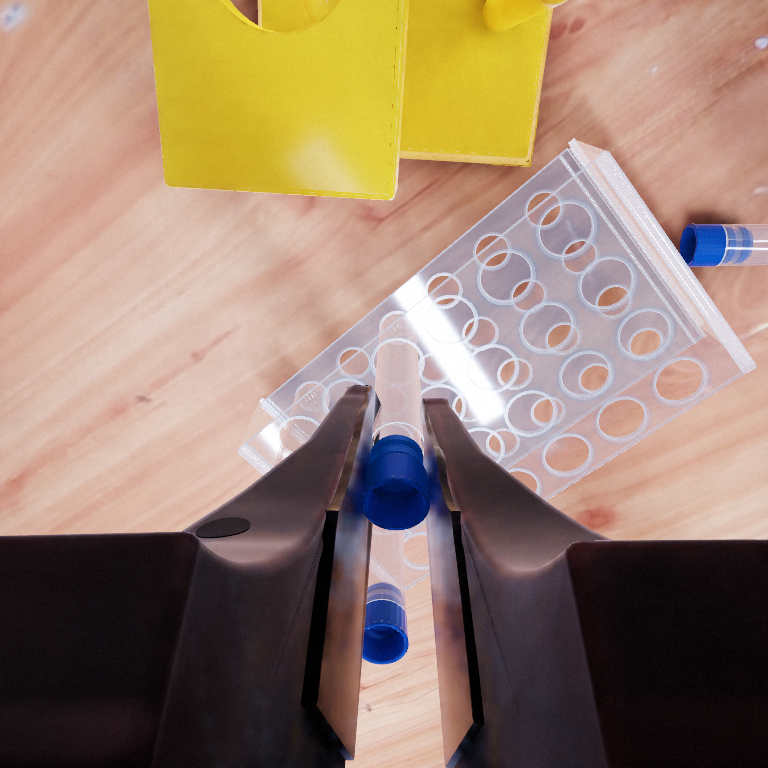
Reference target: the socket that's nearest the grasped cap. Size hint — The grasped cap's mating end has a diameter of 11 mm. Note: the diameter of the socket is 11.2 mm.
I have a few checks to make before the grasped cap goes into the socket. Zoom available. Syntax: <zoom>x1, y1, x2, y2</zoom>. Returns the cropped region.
<zoom>350, 400, 470, 520</zoom>
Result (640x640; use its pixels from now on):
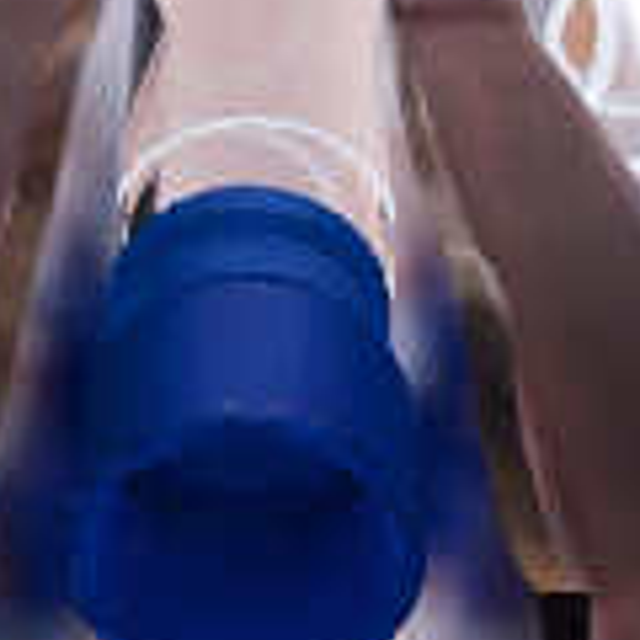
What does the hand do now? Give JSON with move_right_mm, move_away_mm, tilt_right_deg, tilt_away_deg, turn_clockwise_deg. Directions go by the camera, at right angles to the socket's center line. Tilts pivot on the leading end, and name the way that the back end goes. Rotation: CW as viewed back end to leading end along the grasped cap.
{"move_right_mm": 0.1, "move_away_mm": 0.6, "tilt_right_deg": 0, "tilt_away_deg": -4, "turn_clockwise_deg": 0}
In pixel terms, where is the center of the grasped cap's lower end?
x=248, y=279
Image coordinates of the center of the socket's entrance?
x=252, y=248
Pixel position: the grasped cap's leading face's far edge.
x=246, y=389
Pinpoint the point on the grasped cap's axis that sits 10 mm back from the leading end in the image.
x=245, y=441
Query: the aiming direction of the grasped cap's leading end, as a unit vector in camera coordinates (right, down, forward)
[0.03, -0.50, 0.86]
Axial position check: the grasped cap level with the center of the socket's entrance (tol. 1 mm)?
No
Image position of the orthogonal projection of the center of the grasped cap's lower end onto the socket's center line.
x=251, y=292
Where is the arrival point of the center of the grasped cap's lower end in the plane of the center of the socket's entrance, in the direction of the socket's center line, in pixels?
x=249, y=235
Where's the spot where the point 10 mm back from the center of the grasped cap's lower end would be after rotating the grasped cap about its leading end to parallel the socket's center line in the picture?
x=245, y=424
